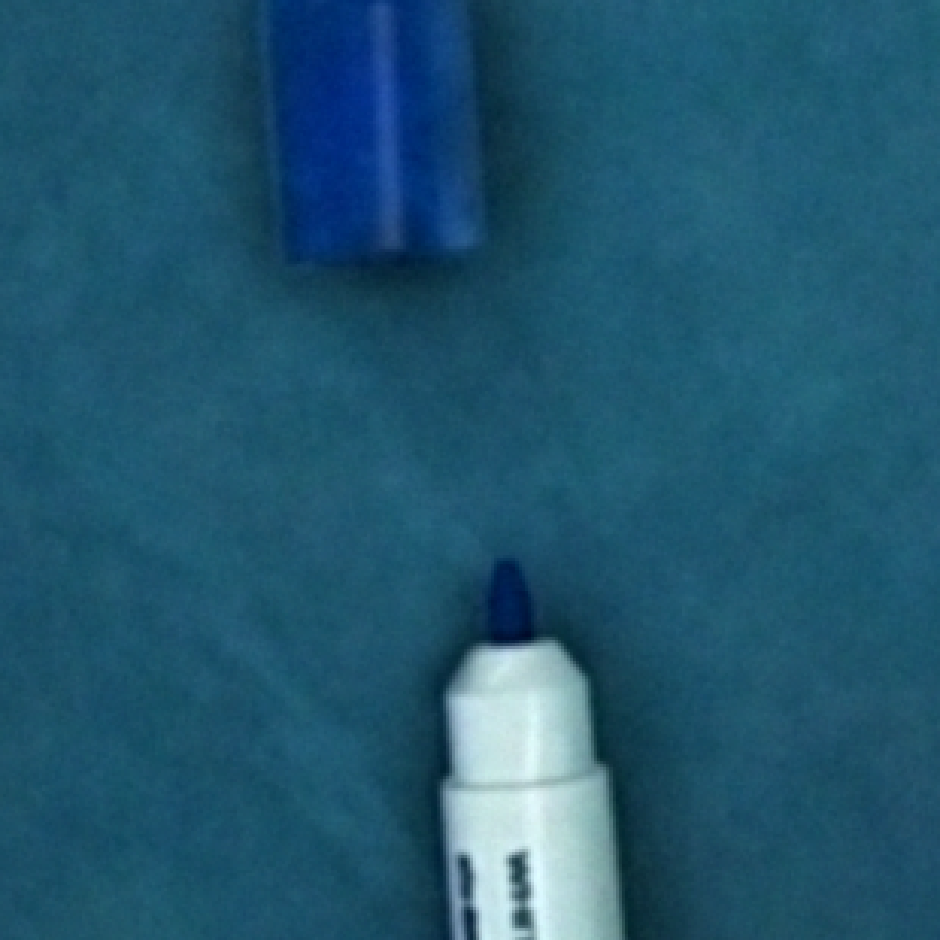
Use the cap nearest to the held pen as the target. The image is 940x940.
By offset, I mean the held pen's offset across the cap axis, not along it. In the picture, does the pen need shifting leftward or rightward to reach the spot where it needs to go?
It needs shifting leftward.
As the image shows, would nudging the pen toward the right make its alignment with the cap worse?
Yes
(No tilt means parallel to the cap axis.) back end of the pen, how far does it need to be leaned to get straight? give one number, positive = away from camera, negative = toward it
+6°
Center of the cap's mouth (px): (384, 260)
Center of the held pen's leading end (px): (505, 559)
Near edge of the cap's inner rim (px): (381, 256)
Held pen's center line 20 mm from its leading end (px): (524, 773)
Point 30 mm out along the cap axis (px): (410, 580)
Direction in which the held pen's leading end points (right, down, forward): [-0.09, -0.99, 0.06]
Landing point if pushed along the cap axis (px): (481, 253)
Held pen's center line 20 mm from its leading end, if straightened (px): (521, 769)
